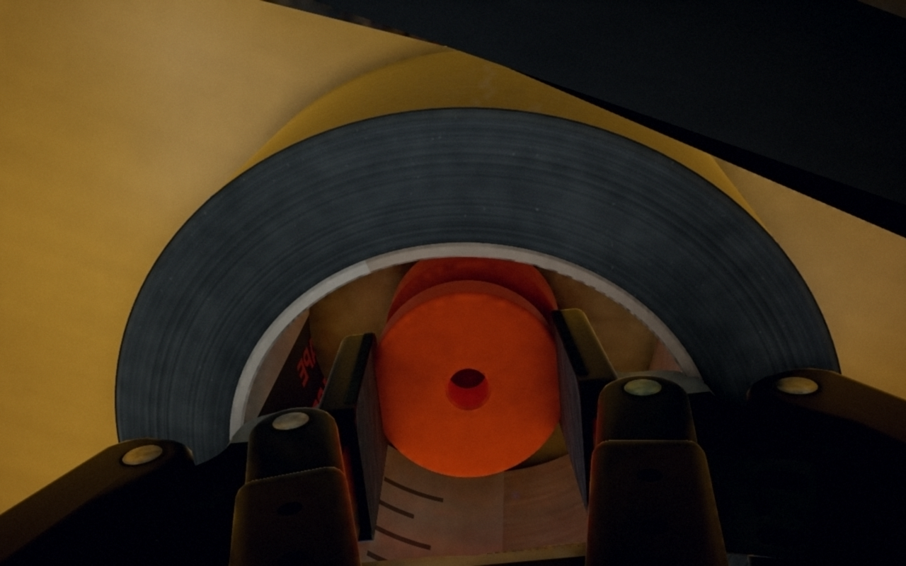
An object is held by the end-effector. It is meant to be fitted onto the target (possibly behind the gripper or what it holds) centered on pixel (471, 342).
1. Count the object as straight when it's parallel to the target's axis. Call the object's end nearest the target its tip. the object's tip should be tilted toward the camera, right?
yes
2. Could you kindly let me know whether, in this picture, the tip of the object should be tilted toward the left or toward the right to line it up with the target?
The tip should be tilted toward the right.
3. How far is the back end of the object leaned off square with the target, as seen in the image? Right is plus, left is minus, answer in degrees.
3°
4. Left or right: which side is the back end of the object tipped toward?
Right
